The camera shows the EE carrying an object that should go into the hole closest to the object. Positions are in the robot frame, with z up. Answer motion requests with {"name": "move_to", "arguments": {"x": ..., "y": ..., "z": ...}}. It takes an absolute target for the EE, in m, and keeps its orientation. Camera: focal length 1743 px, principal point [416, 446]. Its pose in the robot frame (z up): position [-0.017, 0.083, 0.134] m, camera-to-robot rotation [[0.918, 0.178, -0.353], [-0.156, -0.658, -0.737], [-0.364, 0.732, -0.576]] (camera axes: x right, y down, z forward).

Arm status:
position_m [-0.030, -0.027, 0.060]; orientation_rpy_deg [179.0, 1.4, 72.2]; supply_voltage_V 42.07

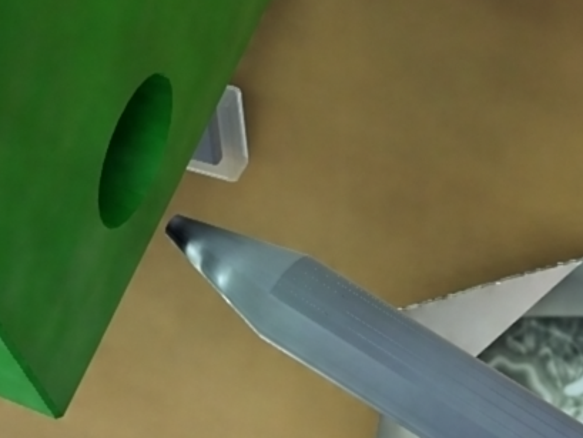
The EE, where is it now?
[-0.030, -0.027, 0.060]
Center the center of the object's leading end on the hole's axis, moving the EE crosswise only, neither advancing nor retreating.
{"name": "move_to", "arguments": {"x": -0.029, "y": -0.025, "z": 0.056}}
